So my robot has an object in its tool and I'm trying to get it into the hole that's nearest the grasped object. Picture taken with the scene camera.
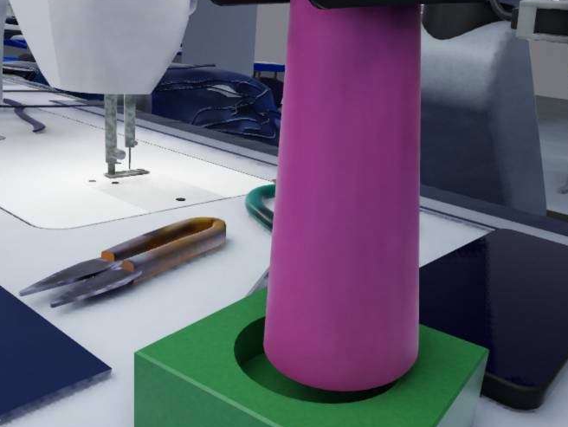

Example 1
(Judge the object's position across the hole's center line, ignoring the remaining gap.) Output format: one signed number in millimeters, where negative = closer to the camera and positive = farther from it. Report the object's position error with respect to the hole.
1.1
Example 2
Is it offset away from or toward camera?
Away
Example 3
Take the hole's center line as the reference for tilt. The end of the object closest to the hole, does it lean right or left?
It leans right.
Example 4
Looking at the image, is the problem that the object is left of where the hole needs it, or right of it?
It's right of it.
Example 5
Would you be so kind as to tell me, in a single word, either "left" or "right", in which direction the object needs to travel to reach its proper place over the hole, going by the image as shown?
left
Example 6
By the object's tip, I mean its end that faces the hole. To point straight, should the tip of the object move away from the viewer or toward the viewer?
toward
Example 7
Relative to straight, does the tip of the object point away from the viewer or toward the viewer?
away
